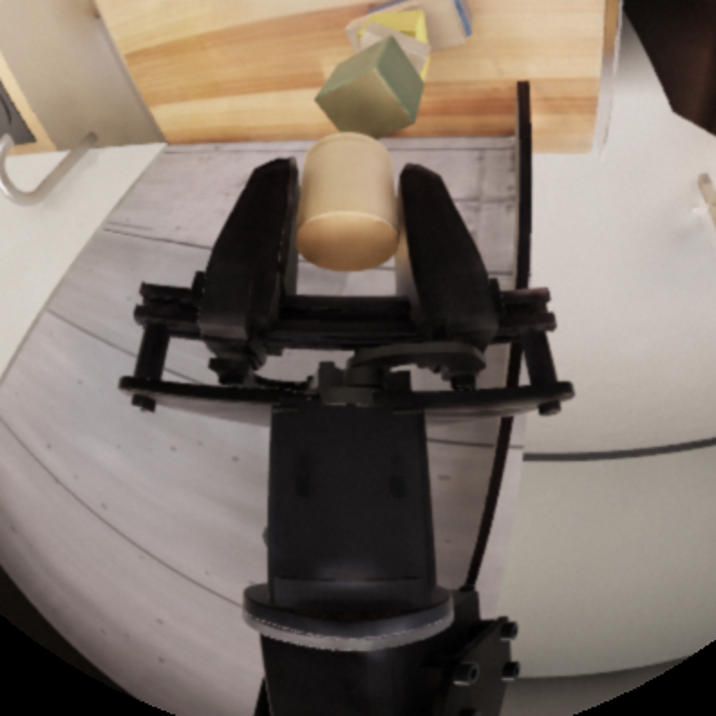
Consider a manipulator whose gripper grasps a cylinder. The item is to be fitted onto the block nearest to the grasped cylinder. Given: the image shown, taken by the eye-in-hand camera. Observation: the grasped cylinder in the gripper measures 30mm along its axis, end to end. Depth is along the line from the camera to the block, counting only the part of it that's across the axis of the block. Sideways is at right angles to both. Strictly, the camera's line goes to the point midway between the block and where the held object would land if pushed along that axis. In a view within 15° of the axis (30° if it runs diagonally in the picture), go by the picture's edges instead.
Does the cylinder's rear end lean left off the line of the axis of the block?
no
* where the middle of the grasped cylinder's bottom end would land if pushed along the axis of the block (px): (371, 112)
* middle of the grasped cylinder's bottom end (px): (348, 165)
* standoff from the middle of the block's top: 30.8 mm
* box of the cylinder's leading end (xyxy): [304, 131, 392, 195]
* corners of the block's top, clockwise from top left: (312, 100), (375, 66), (416, 125), (352, 150)
